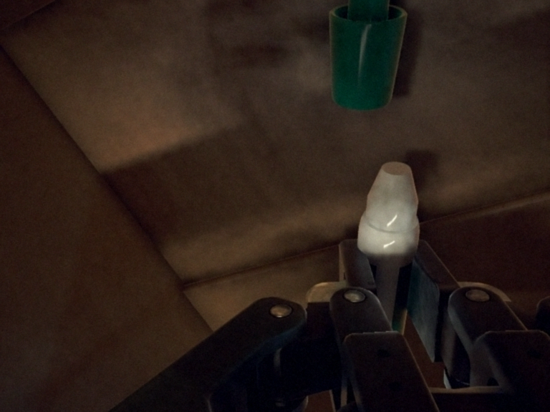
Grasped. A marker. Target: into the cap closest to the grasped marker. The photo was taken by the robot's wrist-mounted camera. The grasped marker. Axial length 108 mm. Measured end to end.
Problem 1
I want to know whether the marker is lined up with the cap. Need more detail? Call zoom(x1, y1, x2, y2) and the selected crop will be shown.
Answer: zoom(290, 80, 550, 340)
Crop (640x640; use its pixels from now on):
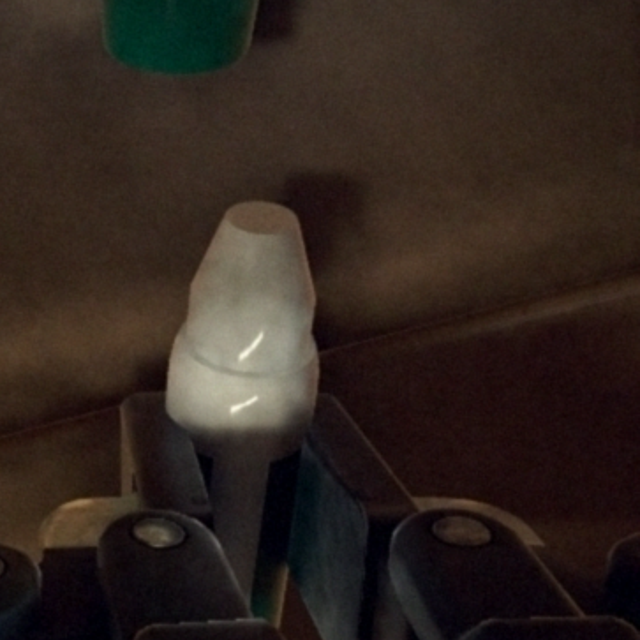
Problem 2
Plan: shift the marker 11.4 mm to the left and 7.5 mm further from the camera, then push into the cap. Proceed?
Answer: Not yet. Tilt the marker's tail end 3° further from the camera, pivoting on its leading end. Then make that move, and push it straight in.
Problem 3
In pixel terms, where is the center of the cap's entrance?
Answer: [175, 44]
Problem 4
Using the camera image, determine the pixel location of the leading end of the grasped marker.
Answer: [261, 217]
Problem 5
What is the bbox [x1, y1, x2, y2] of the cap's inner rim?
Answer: [109, 19, 242, 71]
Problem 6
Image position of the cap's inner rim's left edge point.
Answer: [109, 40]
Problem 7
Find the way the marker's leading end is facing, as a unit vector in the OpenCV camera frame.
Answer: [-0.02, -0.85, -0.53]
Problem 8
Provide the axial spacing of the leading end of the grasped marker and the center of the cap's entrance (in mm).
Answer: 16.9 mm
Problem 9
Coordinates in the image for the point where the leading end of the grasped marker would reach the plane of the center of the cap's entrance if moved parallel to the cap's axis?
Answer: [279, 79]
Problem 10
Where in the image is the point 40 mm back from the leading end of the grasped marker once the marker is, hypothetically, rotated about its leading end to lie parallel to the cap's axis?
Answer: [227, 480]
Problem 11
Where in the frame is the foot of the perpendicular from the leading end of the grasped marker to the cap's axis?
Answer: [165, 177]
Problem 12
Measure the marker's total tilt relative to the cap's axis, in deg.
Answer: 3°
